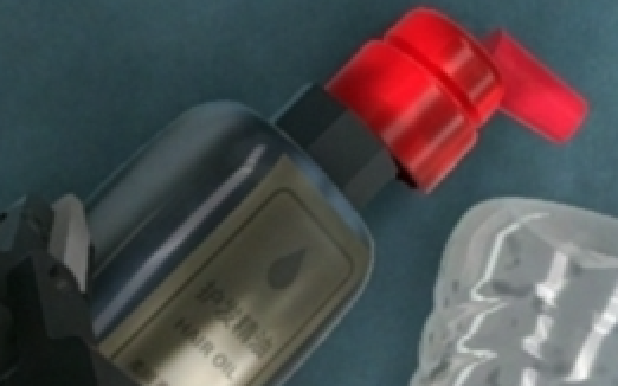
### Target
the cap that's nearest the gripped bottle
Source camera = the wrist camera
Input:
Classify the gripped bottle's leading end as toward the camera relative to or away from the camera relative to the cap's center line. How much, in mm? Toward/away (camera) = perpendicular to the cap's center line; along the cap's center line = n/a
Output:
Can't tell exactly from this view: probably between 25 mm toward and 8 mm toward. A closer look or another angle would help.
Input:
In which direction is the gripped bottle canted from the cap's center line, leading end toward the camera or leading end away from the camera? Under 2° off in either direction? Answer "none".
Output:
Away
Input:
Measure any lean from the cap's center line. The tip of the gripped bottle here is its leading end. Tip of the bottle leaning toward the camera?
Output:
No
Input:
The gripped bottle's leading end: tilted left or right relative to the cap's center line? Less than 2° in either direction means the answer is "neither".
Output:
neither
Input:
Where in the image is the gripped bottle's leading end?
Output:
[350, 127]
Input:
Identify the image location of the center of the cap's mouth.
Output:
[371, 144]
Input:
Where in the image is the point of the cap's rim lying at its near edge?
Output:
[378, 138]
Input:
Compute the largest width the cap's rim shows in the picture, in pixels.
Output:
130 px
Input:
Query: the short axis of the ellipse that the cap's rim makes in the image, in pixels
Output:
17 px
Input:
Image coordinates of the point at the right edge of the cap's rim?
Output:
[418, 190]
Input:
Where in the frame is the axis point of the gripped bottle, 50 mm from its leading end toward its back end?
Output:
[170, 309]
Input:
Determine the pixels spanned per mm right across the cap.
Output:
4.7
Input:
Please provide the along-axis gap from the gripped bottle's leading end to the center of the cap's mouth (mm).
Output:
2 mm
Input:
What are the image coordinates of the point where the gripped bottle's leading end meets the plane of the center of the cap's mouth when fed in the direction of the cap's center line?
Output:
[357, 120]
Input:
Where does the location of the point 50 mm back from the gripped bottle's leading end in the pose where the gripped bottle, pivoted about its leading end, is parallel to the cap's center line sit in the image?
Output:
[174, 310]
